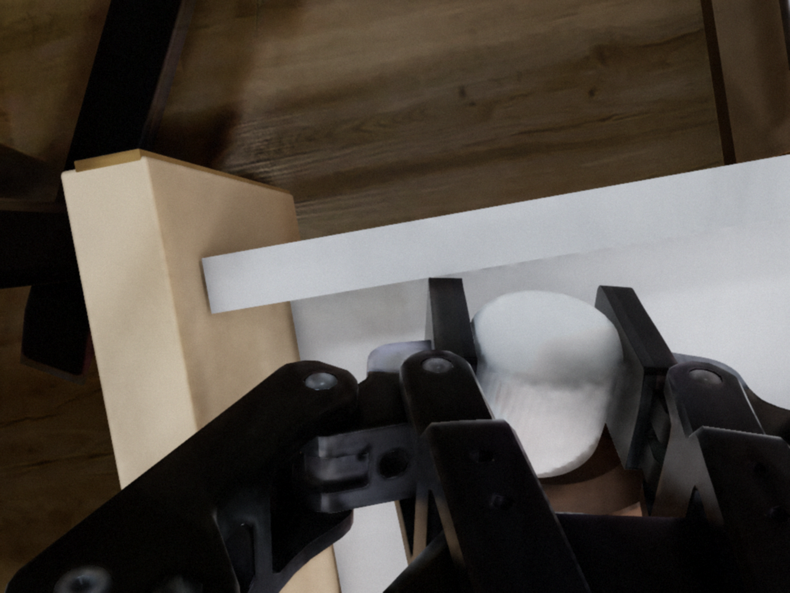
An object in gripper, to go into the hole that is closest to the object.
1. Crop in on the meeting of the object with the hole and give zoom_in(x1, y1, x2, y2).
zoom_in(360, 220, 680, 540)
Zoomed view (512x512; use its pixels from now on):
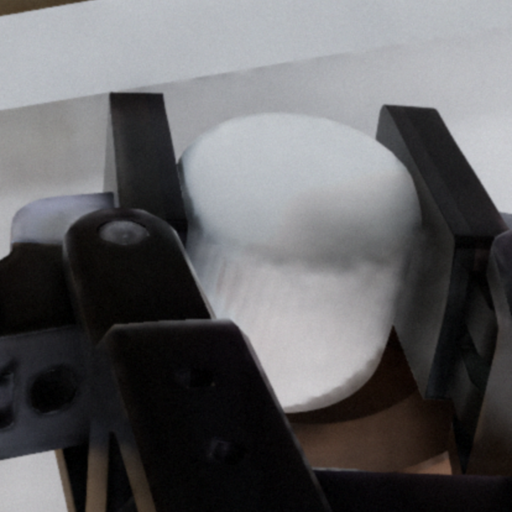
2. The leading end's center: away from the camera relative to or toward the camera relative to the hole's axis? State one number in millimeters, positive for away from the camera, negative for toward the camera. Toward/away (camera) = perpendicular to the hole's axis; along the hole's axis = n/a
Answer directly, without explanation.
-1
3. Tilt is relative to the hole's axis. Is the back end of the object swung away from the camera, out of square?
No
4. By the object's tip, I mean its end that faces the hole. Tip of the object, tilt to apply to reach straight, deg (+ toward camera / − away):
7°
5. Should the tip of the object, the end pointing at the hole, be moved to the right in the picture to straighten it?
Yes
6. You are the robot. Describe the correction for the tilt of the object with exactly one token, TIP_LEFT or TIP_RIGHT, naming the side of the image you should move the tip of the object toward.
TIP_RIGHT
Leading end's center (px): [265, 319]
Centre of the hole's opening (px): [318, 334]
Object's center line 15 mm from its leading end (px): [281, 233]
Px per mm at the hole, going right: 7.7
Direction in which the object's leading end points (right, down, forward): [-0.03, 0.80, 0.60]
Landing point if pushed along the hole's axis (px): [269, 345]
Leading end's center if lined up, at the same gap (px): [314, 308]
